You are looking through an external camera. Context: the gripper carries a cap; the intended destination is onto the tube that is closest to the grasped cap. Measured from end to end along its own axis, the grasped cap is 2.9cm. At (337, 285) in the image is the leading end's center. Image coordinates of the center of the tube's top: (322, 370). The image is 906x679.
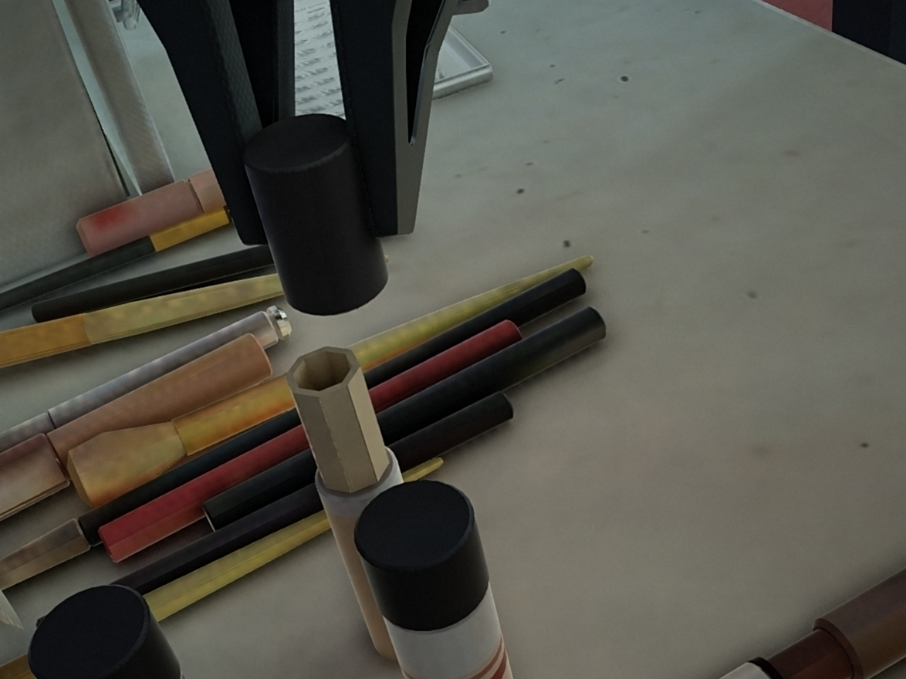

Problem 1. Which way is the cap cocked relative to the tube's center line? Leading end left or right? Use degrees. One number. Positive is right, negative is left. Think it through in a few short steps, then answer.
Leading end at (337, 285)
20 mm back along its center line: (310, 188)
If it were straight, that would be at (308, 188)
The difference has a component of 2.7 px right
At about 6.1 px/mm, that's 2.7 / 6.1 = 0.4 mm
Its upper end leans asin(0.4 / 20) = 1° that way, so its leading end points left
Answer: -1
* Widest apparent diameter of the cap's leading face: 106 px
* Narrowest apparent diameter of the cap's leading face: 59 px
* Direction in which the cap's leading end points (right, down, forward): [0.17, 0.76, 0.62]
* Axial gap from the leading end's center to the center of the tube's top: 17.2 mm
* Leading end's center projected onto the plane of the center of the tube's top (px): (359, 360)
